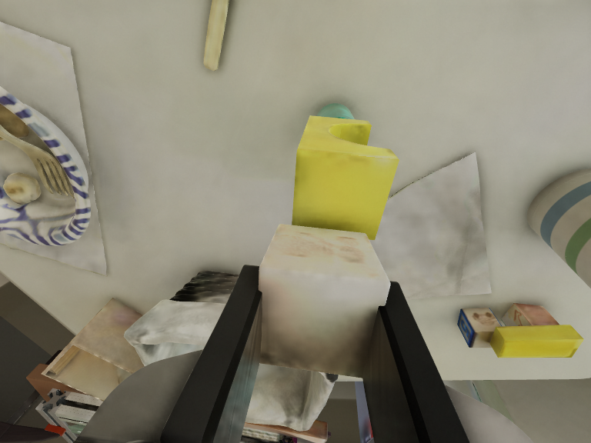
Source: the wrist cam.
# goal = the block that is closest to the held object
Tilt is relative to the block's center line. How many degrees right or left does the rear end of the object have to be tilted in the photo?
2.0° left.
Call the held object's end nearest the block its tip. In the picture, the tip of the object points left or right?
left
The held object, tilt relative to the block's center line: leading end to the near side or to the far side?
far side
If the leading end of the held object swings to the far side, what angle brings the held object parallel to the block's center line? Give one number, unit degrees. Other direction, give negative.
-13.1
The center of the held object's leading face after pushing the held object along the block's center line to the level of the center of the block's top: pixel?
x=317, y=251
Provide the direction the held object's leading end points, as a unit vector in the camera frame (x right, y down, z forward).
[0.09, -0.33, 0.94]
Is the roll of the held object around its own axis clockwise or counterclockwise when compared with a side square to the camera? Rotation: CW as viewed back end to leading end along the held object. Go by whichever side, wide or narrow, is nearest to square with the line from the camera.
clockwise
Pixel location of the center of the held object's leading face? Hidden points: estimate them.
x=317, y=266
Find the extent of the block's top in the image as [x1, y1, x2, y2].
[290, 148, 400, 241]
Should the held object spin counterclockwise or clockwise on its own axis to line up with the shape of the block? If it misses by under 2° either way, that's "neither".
neither
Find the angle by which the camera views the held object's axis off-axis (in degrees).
29.6°
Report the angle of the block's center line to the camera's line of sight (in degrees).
27.1°
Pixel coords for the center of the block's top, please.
x=339, y=199
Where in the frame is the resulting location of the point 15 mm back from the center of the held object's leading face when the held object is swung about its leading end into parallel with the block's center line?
x=315, y=301
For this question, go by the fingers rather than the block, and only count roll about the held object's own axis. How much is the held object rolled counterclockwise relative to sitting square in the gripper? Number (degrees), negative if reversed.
-0.6
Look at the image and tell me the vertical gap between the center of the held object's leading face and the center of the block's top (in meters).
0.0077 m
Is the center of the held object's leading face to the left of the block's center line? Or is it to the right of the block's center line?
left
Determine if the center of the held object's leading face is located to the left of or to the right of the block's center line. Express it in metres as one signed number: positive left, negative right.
0.0074
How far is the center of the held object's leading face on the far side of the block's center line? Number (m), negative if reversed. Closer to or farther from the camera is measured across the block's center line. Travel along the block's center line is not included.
0.0216
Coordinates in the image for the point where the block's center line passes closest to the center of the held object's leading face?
x=340, y=211
